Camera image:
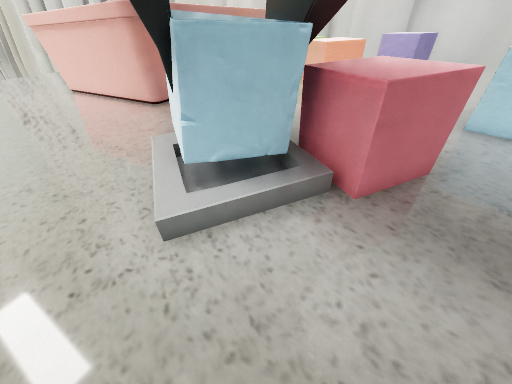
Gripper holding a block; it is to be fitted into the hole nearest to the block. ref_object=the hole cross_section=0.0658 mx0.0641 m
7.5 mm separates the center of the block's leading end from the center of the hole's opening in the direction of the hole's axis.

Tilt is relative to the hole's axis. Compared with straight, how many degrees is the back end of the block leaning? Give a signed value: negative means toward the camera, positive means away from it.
-2°
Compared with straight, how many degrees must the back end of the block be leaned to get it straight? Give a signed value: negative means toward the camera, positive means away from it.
+2°
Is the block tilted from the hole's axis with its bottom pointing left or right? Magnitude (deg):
left, 7 degrees
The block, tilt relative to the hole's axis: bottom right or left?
left
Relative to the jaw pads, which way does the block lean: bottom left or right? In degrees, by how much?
right, 1 degree
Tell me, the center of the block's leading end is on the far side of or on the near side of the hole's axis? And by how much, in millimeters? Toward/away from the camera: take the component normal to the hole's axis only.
far side, 10 mm
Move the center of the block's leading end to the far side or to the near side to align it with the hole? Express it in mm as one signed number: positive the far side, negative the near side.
-10
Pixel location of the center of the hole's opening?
(230, 153)
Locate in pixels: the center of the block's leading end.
(225, 136)
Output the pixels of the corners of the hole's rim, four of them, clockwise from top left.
(172, 144), (258, 128), (301, 165), (184, 195)
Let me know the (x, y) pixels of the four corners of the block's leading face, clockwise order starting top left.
(172, 122), (253, 118), (287, 153), (182, 165)
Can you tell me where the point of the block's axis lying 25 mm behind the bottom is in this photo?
(225, 96)
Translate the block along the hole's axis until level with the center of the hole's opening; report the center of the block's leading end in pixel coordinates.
(226, 147)
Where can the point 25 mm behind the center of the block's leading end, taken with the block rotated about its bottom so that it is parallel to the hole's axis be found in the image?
(220, 96)
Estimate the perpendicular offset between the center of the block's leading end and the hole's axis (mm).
10 mm
